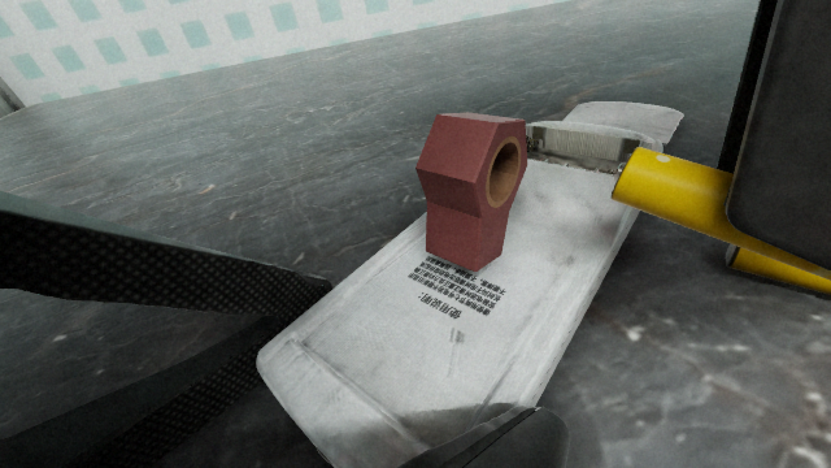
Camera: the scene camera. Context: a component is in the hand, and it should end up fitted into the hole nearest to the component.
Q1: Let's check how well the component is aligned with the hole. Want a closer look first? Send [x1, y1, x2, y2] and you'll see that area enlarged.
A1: [420, 10, 830, 420]
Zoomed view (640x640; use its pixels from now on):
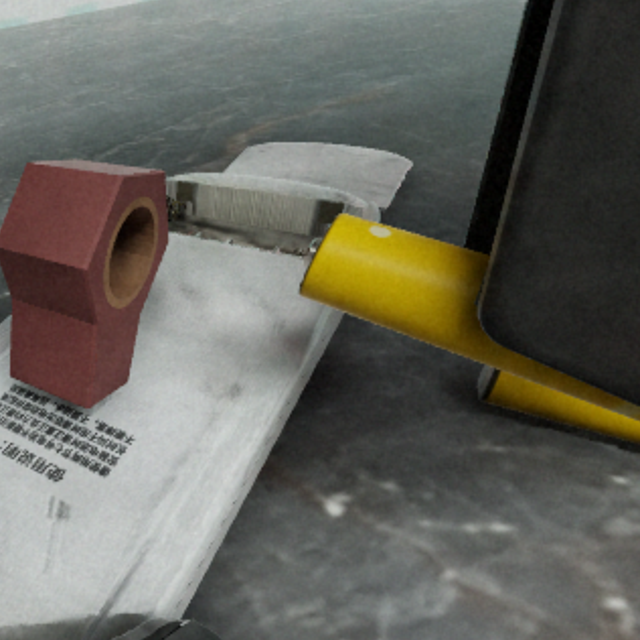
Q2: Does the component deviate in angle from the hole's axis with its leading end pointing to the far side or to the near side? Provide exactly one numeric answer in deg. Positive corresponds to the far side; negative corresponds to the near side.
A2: -4
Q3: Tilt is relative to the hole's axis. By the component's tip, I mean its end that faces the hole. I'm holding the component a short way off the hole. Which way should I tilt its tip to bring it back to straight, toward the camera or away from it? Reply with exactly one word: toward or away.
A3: away
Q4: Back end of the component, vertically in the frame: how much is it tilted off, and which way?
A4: 8°, down
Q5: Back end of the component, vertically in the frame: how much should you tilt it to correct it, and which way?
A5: 8°, up
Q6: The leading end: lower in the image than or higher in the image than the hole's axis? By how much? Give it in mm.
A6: 4.7 mm higher
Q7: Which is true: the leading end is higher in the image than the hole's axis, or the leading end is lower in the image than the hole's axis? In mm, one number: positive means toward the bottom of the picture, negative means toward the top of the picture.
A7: -4.7
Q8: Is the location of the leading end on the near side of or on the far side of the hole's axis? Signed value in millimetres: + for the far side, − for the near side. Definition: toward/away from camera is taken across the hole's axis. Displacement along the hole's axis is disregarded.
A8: -0.3
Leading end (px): (308, 251)
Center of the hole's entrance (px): (132, 254)
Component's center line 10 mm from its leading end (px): (404, 283)
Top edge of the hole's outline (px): (145, 206)
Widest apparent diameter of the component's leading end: 92 px
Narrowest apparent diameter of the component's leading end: 9 px
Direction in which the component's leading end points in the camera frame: [-0.77, -0.43, 0.48]
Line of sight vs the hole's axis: 66 deg
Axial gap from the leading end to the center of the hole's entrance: 21.4 mm
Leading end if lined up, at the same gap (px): (295, 291)
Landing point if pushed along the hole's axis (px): (140, 220)
